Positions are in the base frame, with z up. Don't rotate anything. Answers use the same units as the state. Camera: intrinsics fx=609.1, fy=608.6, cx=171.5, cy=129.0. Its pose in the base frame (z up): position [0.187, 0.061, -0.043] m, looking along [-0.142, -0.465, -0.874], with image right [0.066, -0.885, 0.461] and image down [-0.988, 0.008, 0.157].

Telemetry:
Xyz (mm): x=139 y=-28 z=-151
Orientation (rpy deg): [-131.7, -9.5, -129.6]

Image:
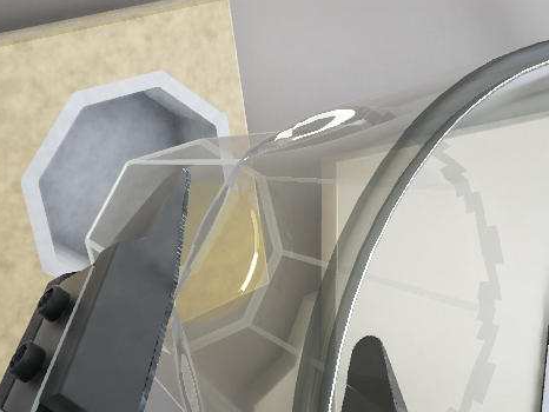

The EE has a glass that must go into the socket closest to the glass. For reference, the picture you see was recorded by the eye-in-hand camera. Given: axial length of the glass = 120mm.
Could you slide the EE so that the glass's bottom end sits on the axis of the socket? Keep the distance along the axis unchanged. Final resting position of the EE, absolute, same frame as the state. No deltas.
x=150 y=-23 z=-151

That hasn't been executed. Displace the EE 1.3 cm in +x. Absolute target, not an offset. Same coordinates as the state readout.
x=152 y=-28 z=-151

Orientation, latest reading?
[-131.7, -9.5, -129.6]
